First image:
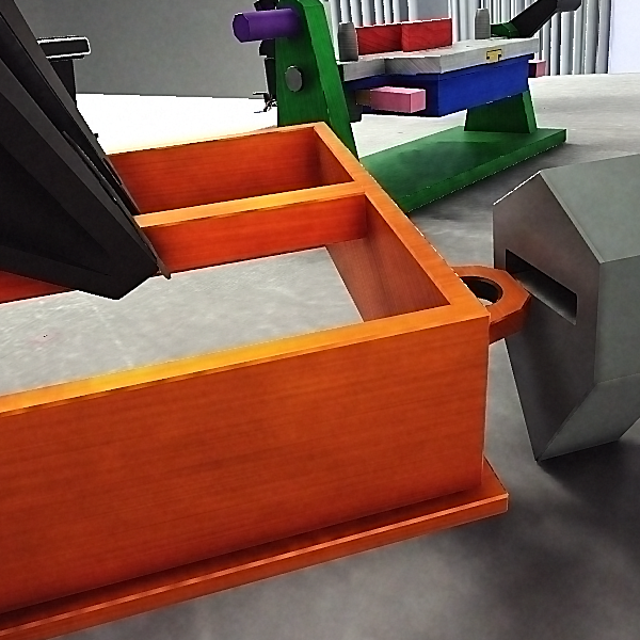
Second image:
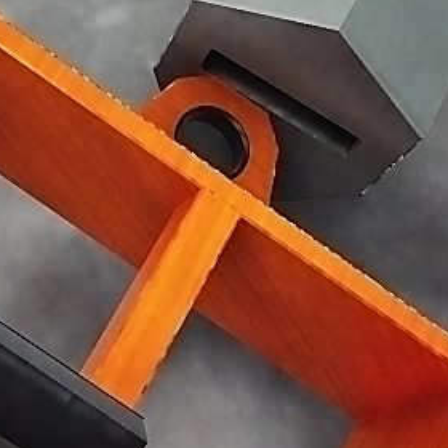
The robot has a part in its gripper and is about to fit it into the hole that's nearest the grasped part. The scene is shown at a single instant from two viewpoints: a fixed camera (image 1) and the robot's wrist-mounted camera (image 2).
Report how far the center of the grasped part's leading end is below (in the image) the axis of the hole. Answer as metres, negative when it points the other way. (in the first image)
0.0011
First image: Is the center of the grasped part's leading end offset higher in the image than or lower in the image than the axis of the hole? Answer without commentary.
lower
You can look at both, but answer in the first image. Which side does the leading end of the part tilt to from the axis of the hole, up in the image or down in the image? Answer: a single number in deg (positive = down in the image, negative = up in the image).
0.0
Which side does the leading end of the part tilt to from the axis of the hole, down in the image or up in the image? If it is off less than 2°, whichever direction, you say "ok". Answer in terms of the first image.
ok
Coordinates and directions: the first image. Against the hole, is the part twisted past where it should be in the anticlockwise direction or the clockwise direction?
clockwise
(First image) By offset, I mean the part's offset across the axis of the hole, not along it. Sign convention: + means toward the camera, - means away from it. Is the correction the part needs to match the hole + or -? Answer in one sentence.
The correction is +.
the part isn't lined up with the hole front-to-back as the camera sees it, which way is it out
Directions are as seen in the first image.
back, away from the camera
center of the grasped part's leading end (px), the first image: (518,292)
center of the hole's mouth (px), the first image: (537,283)
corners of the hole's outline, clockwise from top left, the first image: (505,248), (577,294), (575,326), (505,274)
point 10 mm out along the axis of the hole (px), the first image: (496,291)
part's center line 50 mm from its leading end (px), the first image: (312,334)
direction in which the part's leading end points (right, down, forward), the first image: [0.96, -0.18, 0.19]
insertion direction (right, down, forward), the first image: [0.96, -0.18, 0.19]
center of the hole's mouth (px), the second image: (280,103)
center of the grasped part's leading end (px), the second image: (234,99)
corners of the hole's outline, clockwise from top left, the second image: (211,47), (363,140), (346,157), (199,67)
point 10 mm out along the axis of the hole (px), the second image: (255,146)
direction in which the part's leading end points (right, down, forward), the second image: [0.48, -0.77, 0.42]
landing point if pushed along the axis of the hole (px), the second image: (237,95)
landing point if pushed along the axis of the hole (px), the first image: (522,291)
